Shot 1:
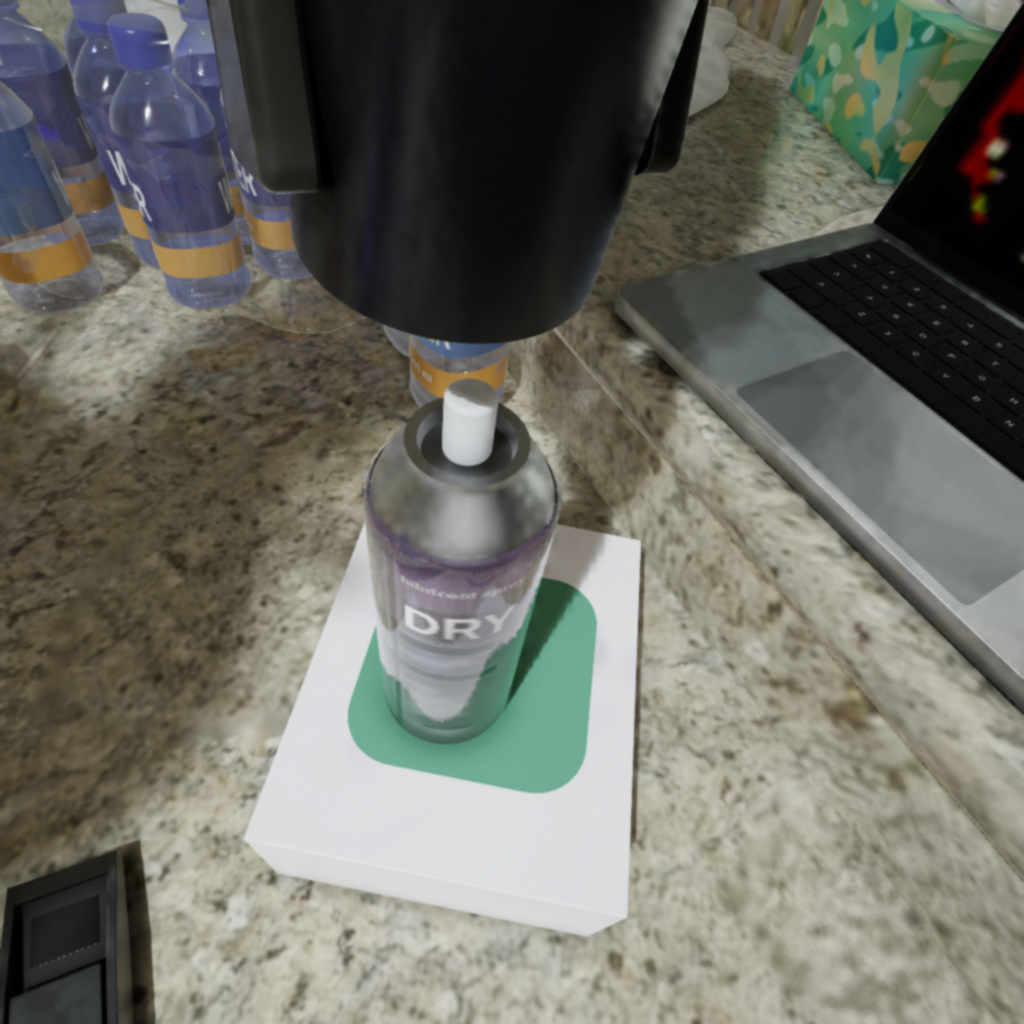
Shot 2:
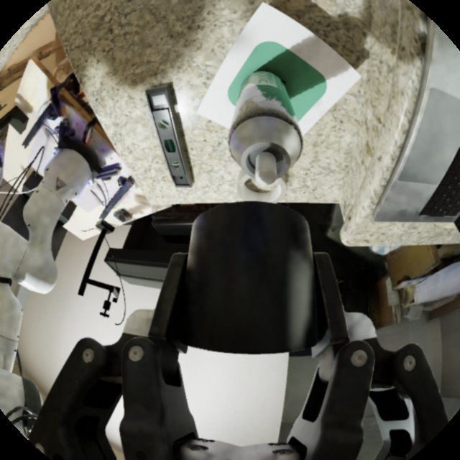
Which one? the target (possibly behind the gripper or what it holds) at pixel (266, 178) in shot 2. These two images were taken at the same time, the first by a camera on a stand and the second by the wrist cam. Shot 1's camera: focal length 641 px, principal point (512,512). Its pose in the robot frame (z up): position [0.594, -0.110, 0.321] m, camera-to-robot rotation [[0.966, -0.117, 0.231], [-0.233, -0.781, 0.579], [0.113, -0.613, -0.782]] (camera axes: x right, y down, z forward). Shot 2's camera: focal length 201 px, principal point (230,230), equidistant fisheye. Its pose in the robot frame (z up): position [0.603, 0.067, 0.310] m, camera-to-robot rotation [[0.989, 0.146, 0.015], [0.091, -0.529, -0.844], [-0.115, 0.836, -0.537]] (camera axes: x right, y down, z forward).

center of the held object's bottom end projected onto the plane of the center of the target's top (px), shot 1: (443,400)
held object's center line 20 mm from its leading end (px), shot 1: (468,117)
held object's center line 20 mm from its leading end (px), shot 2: (250,279)
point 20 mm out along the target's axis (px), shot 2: (266,205)
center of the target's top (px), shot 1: (471,393)
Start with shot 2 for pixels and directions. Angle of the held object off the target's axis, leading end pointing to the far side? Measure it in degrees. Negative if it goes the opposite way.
-6
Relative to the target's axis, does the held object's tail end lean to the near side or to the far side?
far side
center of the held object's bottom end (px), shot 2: (250,234)
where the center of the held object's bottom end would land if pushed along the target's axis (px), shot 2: (254,178)
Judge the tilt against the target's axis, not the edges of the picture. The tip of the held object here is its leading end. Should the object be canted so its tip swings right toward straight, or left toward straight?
Right
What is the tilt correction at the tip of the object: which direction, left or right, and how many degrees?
Right, 4°
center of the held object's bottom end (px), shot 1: (449,240)
